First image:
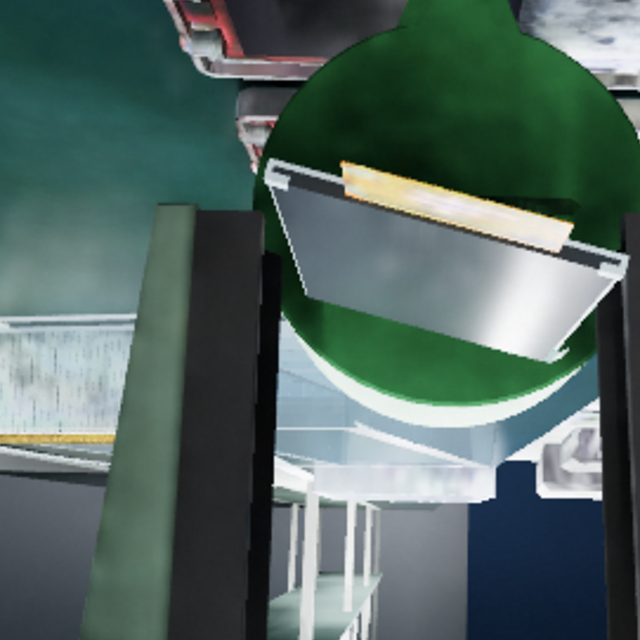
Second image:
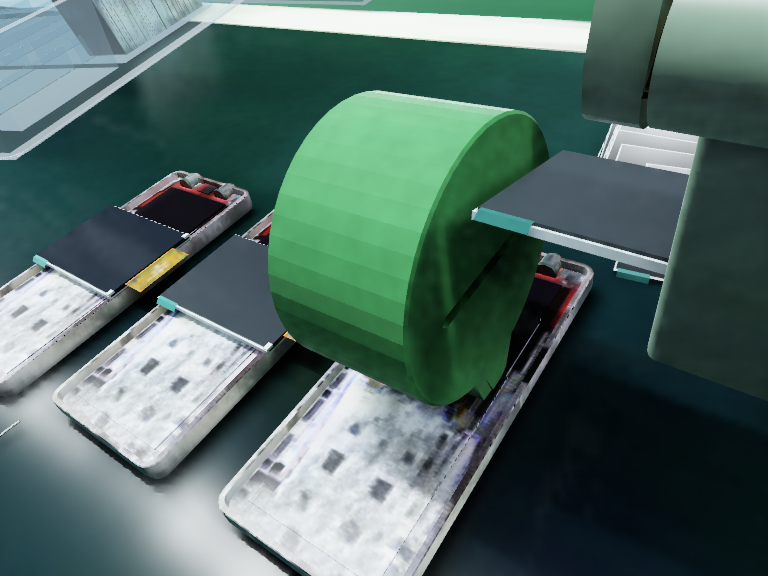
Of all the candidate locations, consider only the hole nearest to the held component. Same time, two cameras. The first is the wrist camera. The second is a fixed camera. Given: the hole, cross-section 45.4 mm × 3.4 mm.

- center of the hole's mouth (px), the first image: (455, 204)
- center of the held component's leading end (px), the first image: (433, 325)
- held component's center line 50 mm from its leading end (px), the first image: (444, 244)
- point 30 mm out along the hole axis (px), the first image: (463, 145)
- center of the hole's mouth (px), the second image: (490, 266)
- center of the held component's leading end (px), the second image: (518, 181)
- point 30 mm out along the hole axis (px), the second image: (614, 303)
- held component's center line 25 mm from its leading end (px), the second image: (637, 208)
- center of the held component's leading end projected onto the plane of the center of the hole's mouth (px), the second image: (493, 176)
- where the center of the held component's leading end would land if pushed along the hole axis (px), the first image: (432, 331)
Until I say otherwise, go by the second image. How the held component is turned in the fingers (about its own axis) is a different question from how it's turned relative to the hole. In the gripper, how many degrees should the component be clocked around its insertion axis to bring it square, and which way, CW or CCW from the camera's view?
15° CCW
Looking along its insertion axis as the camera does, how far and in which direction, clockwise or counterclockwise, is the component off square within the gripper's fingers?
It's 15° clockwise off square in the fingers.
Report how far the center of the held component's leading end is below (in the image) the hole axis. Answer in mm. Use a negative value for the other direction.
-20
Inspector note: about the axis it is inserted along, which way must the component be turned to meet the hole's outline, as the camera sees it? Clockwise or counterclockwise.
counterclockwise
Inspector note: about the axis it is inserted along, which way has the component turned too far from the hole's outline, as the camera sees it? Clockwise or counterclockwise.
clockwise
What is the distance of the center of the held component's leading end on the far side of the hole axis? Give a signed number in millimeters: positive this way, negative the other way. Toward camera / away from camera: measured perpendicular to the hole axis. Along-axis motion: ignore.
-13
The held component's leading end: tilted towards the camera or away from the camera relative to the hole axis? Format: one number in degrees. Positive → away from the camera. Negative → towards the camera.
0
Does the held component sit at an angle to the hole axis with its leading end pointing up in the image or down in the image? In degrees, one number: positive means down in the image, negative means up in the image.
-1
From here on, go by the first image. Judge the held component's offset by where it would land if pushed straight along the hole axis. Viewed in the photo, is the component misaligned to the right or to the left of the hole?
Left
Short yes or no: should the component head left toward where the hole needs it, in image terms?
No
